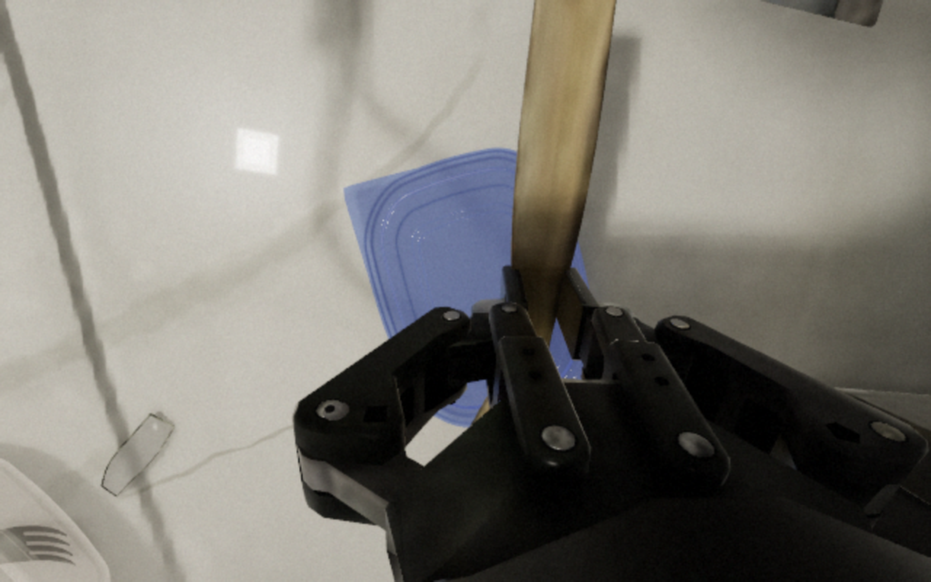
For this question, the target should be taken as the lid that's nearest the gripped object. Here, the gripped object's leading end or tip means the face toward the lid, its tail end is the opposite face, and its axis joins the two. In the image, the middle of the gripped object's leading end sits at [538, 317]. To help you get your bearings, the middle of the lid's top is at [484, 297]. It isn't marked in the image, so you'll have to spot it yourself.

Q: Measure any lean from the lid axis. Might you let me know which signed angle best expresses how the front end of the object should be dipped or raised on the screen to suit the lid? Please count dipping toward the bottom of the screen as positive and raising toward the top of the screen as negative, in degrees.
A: +13.3°

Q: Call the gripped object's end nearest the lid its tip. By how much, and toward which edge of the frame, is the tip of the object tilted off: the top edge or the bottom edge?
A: 13.3° toward the top edge

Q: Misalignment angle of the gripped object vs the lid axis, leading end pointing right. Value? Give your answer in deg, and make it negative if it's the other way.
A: 5.8

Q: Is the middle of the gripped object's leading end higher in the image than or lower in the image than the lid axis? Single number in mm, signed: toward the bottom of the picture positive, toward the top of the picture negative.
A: -5

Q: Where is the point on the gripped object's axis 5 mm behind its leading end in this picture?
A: [539, 323]

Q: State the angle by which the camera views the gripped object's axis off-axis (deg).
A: 30.2 degrees

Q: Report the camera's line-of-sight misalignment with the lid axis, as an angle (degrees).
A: 14.9 degrees

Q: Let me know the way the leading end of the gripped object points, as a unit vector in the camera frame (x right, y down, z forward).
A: [0.02, -0.43, 0.90]

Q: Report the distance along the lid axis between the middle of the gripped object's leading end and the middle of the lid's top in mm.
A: Can't tell exactly from nearly end-on: roughly 43 to 68 mm. A look from the side would help.

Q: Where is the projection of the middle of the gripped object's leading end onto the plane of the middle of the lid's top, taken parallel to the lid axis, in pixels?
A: [510, 288]
